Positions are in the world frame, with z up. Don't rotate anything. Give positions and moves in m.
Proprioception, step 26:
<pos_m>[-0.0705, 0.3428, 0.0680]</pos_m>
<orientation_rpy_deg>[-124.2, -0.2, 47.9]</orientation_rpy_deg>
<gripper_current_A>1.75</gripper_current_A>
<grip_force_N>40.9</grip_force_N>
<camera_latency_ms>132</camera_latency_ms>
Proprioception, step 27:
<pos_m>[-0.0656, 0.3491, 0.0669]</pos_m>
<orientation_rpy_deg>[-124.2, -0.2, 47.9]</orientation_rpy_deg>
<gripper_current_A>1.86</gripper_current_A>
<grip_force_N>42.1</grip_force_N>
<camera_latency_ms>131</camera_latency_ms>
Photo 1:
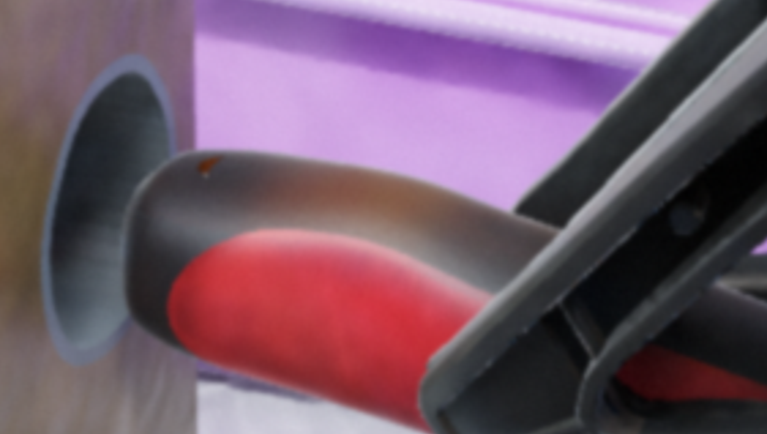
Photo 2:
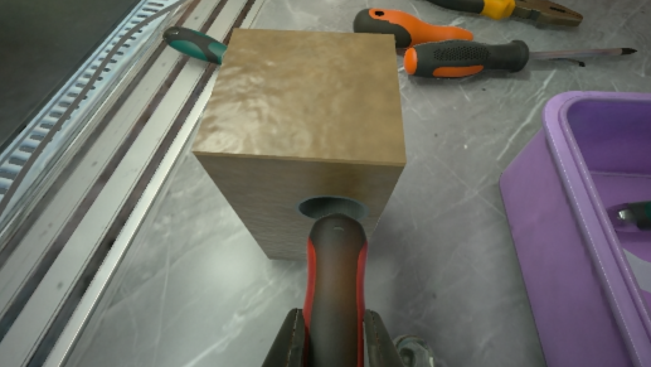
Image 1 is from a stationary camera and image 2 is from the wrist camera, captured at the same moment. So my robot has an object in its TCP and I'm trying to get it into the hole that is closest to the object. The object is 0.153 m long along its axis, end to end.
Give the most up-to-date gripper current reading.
1.86 A
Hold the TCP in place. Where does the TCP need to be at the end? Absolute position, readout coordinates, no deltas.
[-0.0656, 0.3491, 0.0669]
